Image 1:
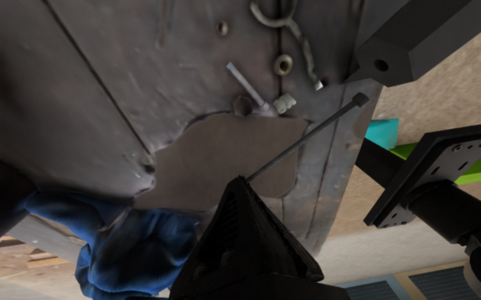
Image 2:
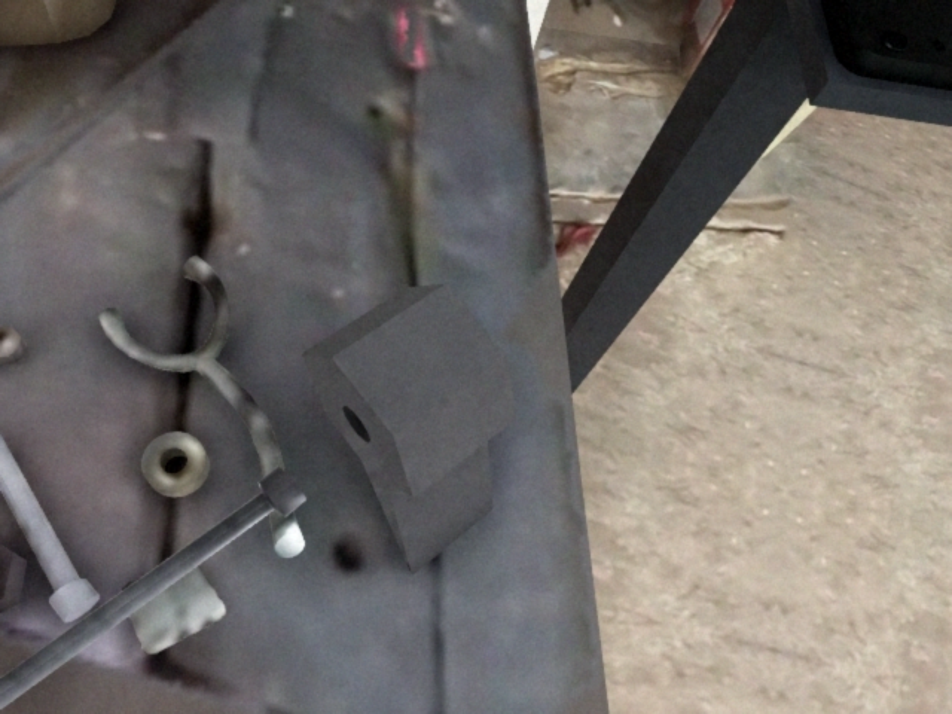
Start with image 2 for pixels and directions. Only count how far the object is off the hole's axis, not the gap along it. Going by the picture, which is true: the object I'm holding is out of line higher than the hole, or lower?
lower
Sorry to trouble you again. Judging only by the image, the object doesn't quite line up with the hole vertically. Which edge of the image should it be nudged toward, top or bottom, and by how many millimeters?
Top, 2.0 mm
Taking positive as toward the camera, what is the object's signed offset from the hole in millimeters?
+7.3 mm
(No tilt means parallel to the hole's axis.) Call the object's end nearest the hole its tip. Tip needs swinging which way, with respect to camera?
Away from the camera.
